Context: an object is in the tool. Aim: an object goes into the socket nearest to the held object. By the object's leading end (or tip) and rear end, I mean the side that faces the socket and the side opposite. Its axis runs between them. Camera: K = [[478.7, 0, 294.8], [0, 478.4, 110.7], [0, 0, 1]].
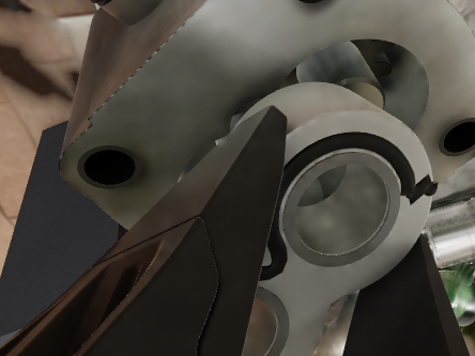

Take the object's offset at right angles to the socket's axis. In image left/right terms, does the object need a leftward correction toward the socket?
No

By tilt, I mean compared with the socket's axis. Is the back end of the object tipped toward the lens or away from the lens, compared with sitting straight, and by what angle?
Toward the lens, 18.8°

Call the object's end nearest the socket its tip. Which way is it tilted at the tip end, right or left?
left

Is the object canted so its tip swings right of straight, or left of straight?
Left

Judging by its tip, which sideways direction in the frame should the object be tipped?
Right

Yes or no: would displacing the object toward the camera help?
Yes

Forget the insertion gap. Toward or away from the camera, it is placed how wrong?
Too far away from the camera
